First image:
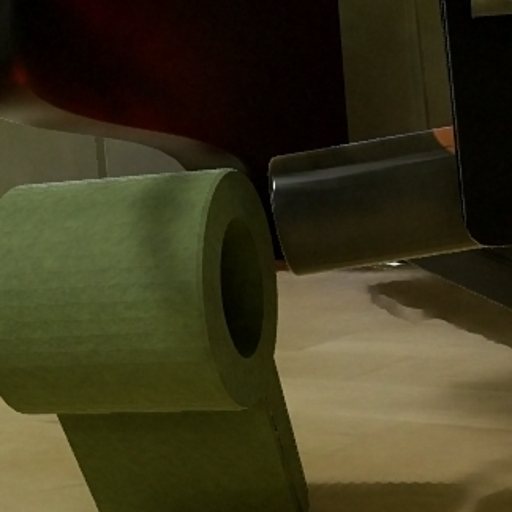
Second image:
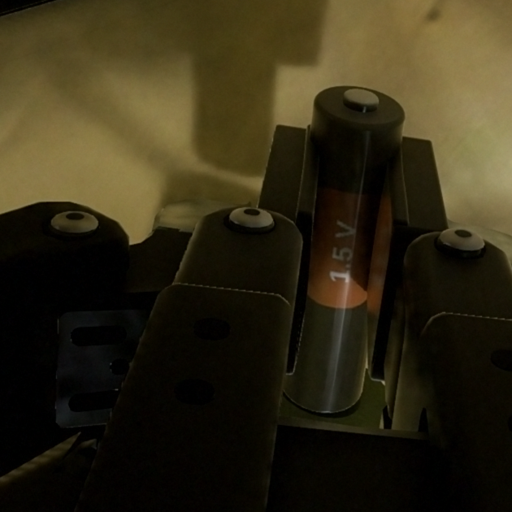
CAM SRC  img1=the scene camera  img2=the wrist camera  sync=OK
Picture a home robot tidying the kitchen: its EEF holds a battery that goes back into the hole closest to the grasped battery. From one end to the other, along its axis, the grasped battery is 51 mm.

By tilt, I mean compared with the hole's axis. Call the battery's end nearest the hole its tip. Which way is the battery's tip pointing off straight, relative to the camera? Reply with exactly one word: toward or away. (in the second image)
away
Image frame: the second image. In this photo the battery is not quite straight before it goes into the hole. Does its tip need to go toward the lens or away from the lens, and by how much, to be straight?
Toward the lens, 8°
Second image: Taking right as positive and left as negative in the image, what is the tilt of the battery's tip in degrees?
7°
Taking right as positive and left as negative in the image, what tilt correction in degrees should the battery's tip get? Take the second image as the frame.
-7°
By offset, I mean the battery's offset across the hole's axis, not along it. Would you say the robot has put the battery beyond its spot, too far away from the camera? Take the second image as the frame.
No
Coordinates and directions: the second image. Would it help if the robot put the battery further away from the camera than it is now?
Yes
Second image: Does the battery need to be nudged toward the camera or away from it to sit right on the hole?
Away from it
